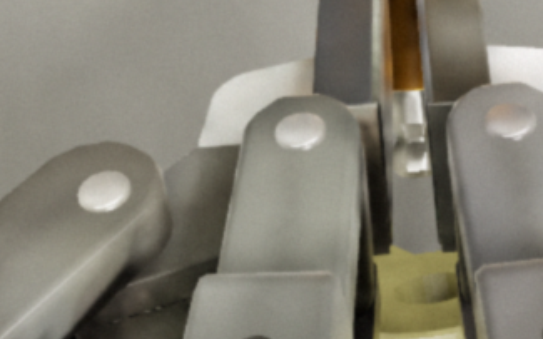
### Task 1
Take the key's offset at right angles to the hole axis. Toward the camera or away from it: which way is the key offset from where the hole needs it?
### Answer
Toward

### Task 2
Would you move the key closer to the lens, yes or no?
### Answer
No

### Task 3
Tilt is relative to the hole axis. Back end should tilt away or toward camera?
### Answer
toward

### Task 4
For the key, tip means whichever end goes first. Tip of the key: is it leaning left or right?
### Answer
Left.

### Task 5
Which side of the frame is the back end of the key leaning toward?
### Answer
Right

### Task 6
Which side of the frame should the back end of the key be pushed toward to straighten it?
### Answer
Left
